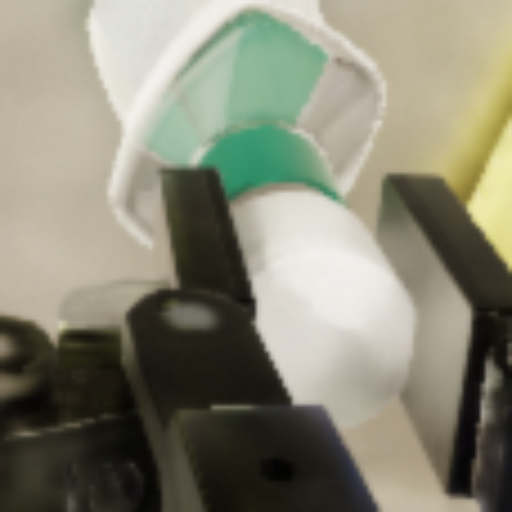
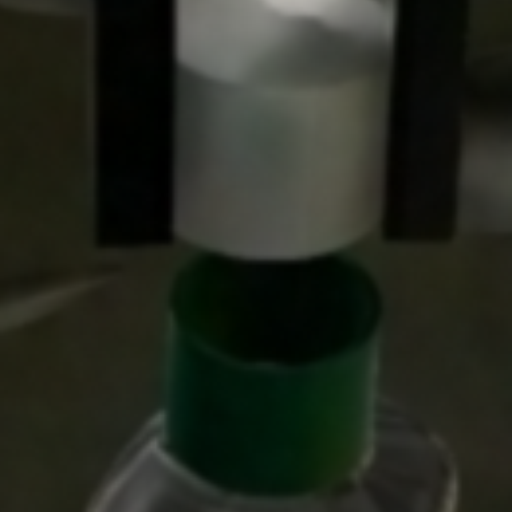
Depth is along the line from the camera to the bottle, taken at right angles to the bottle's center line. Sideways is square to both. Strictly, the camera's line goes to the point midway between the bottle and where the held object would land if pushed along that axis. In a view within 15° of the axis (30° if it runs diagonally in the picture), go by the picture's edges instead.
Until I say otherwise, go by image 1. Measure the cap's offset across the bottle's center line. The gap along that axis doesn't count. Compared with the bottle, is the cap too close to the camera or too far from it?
Too close
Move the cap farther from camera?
Yes
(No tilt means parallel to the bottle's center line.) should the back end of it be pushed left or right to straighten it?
left
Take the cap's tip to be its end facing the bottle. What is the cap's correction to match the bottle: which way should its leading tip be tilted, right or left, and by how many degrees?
Right, 3 degrees
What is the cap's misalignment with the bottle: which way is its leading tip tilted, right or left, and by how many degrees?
Left, 3 degrees
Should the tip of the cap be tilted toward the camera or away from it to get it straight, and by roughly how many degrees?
Toward the camera, 6°
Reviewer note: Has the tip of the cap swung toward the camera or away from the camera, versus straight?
The tip has swung 6° away from the camera.
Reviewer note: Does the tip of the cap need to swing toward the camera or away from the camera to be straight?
The tip needs to swing 6° toward the camera.
